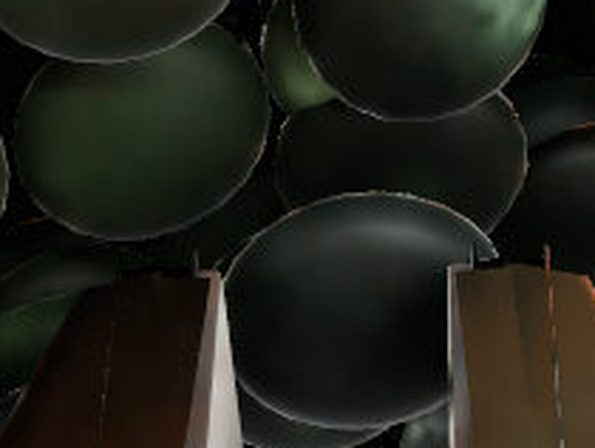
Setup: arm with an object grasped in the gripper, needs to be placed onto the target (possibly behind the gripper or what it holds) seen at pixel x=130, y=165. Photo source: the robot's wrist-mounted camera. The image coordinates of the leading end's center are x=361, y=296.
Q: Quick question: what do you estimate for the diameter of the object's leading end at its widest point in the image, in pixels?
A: 290 px

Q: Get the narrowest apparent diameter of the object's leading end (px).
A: 216 px

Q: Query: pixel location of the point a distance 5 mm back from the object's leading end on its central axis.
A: x=369, y=343

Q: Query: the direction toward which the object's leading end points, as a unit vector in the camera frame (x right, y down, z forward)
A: [-0.15, -0.62, 0.77]

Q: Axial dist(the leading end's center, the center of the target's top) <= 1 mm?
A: no

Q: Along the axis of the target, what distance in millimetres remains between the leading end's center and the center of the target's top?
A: 20 mm

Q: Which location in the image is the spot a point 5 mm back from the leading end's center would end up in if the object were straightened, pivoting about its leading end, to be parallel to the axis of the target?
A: x=376, y=341

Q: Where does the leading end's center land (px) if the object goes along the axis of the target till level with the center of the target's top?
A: x=307, y=142

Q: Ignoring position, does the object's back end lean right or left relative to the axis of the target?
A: left

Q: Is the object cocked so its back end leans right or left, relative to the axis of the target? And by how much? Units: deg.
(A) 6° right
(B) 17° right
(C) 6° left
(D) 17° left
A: C

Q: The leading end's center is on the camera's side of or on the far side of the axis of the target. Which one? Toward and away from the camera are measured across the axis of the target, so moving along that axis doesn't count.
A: far side

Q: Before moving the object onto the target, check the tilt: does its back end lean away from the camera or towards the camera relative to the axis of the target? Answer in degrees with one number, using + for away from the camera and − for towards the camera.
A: 0
